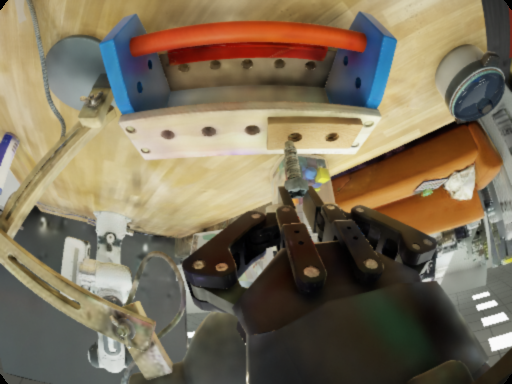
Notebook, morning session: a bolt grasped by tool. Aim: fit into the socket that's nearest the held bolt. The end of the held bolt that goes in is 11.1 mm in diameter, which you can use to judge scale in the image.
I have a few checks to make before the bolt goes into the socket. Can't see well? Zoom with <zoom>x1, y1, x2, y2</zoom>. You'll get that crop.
<zoom>240, 110, 340, 210</zoom>
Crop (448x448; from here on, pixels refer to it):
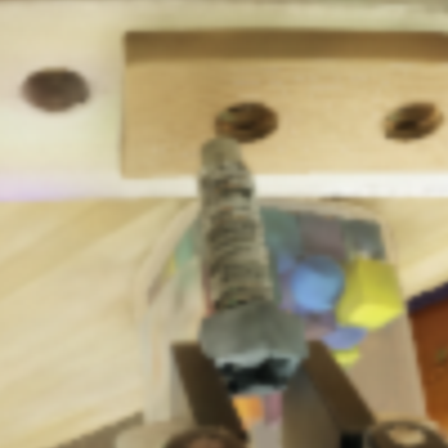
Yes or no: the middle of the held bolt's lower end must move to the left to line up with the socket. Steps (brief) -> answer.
Leading end at (220, 148), socket at (245, 124)
Gap along the axis ≈ 5.6 mm
Pushed straight in, it lands at (216, 126)
Its miss has a component of 29.1 px to the left
Scale that way ≈ 4.88 px/mm
Offset = 29.1 / 4.88 = 6.0 mm
=> no
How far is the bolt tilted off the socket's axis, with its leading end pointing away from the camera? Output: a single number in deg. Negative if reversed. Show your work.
If it were straight, the bolt would be seen about 56° from end-on
It's seen about 51° from end-on
Its back end leans 56 - 51 = 5° nearer to the camera, so its leading end points further from the camera
=> +5
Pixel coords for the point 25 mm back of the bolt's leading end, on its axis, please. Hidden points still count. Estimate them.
(235, 251)
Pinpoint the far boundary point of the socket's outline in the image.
(248, 143)
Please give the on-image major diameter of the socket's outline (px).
66
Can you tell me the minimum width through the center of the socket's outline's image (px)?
38
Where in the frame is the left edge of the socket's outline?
(213, 129)
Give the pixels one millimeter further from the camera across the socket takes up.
2.8
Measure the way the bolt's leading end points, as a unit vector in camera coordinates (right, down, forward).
[-0.03, -0.89, 0.45]
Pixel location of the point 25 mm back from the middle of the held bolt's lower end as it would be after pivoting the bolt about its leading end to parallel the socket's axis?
(235, 256)
